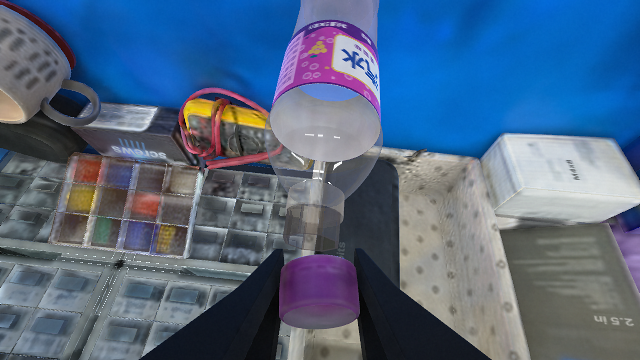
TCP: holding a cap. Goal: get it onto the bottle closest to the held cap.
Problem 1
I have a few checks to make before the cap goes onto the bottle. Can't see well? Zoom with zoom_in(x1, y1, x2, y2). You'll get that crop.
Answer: zoom_in(250, 190, 400, 340)
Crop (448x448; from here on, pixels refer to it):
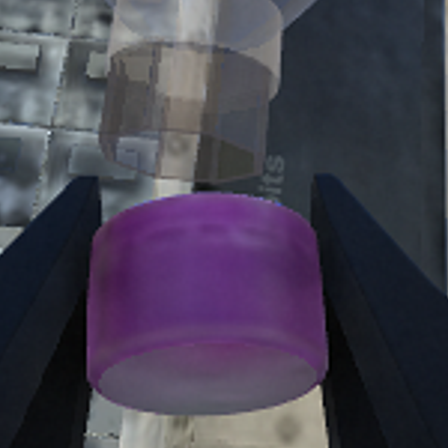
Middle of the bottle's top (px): (182, 157)
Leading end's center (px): (204, 247)
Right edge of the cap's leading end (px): (315, 247)
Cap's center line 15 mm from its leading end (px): (207, 365)
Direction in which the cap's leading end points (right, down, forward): [-0.03, -0.72, 0.69]
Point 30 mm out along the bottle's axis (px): (154, 395)
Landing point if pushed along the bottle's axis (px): (212, 160)
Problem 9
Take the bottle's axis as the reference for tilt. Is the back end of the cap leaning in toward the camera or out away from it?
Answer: toward
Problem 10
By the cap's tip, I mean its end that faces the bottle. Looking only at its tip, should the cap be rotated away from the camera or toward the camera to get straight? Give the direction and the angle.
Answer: Toward the camera, 13°
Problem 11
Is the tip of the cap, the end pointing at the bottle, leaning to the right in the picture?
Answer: No
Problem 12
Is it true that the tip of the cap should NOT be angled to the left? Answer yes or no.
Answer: yes
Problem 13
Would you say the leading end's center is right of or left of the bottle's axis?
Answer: Right
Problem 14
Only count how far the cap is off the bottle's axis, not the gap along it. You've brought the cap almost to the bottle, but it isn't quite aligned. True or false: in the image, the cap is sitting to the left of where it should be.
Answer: False
